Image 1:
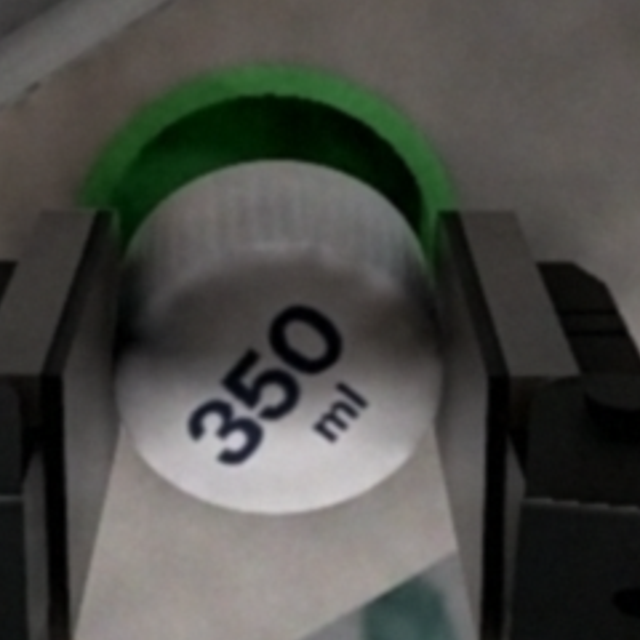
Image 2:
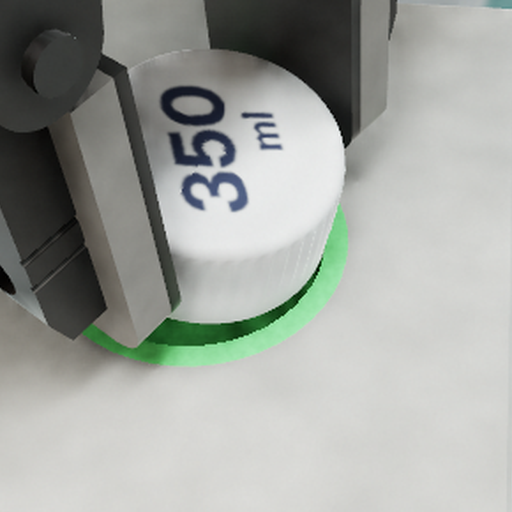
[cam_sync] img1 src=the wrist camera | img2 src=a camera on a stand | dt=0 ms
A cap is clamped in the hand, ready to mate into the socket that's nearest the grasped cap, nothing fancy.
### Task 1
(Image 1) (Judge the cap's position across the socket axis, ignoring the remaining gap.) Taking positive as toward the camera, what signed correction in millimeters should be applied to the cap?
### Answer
+2 mm
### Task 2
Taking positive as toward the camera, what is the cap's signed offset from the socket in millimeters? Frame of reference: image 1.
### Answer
-2 mm
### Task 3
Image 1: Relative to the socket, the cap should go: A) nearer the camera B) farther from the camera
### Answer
A
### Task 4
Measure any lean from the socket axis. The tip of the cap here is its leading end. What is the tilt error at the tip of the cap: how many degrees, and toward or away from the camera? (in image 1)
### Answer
11° toward the camera
